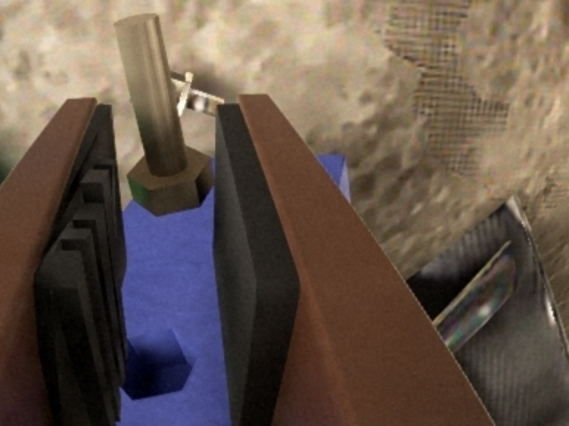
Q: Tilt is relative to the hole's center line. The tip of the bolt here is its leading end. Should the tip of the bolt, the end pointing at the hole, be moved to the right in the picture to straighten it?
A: Yes
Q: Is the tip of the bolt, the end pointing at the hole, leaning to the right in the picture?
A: No
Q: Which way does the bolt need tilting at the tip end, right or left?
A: Right
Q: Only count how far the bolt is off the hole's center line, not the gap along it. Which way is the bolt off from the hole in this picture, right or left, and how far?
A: Right, 14.5 mm
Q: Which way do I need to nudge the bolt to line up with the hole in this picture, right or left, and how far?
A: Left, 14.5 mm
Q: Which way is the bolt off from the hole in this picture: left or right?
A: right
